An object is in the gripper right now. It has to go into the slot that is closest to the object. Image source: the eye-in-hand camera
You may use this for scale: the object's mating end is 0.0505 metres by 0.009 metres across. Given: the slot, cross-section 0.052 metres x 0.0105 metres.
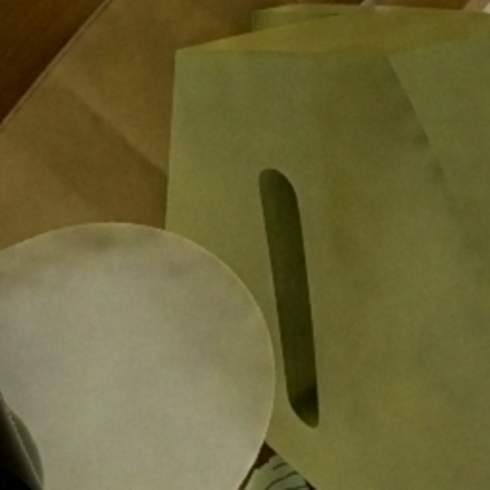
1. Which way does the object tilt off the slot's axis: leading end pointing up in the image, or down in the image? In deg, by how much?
Up, 1°
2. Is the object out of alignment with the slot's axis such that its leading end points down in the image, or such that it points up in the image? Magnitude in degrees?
Up, 1°
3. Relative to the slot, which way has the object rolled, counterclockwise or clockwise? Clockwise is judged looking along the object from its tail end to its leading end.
Counterclockwise
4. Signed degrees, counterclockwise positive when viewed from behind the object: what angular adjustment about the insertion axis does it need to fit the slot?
-4
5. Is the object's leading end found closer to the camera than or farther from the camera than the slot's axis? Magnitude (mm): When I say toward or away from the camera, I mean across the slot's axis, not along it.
Closer, 16.7 mm
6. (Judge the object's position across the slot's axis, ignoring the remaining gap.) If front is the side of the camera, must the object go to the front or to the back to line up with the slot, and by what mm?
To the back, 16.7 mm.
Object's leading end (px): (266,340)
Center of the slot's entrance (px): (293,312)
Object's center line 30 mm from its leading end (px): (67,440)
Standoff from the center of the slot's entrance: 14.9 mm
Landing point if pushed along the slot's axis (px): (346,299)
